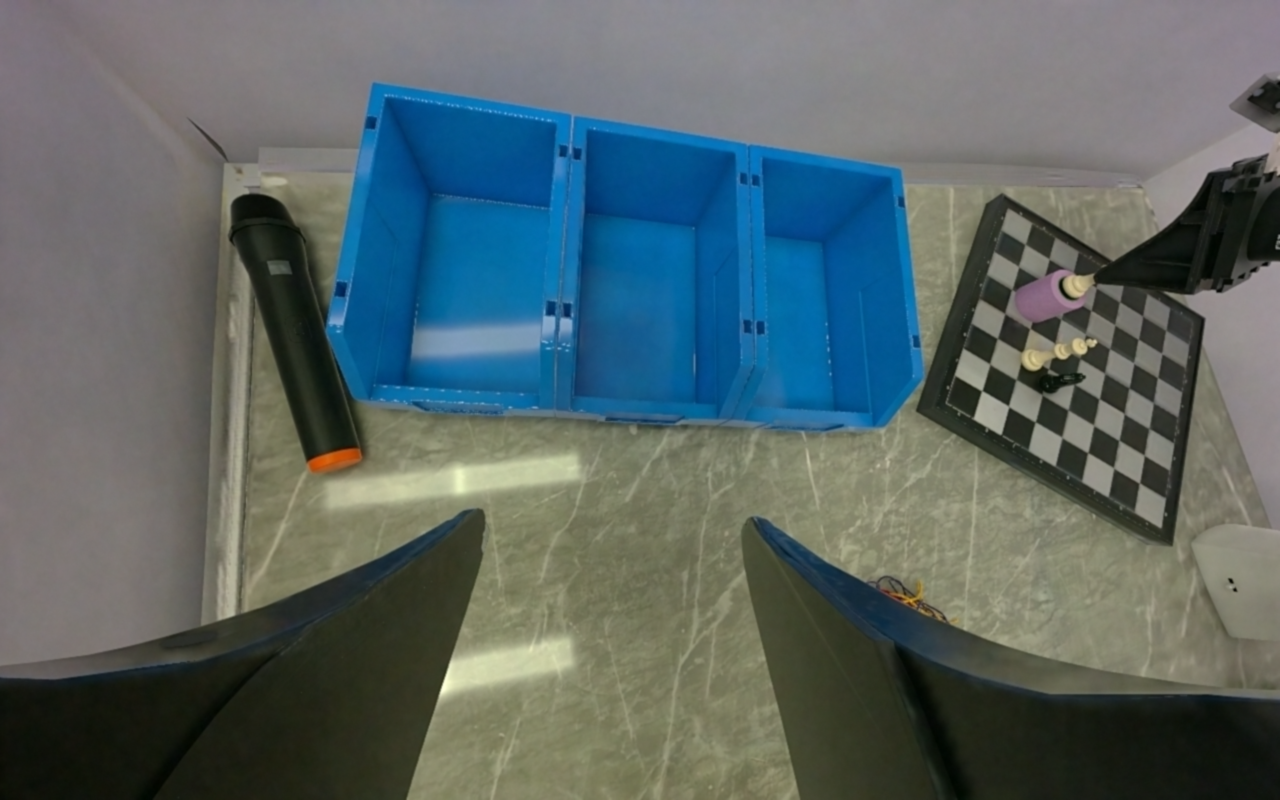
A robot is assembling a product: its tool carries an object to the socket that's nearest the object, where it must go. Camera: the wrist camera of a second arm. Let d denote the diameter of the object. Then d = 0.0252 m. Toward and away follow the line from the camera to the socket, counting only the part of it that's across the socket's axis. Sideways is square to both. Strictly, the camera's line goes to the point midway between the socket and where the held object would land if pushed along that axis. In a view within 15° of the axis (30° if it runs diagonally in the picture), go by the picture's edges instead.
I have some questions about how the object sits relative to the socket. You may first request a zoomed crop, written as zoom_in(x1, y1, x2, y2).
zoom_in(1020, 240, 1120, 340)
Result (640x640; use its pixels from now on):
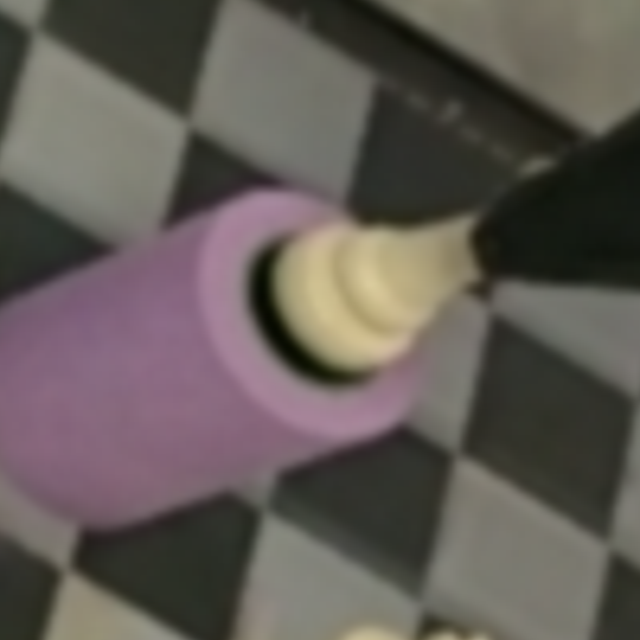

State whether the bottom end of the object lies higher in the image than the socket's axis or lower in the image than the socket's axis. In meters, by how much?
Higher, 0.0004 m

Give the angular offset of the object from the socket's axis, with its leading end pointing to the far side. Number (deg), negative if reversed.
-3
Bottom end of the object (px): [330, 303]
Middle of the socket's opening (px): [314, 312]
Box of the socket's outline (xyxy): [248, 240, 381, 385]
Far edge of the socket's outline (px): [368, 290]
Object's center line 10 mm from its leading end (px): [399, 276]
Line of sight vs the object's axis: 62 degrees
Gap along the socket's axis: 0.0011 m
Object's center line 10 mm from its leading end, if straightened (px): [396, 276]
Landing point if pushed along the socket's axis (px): [323, 306]
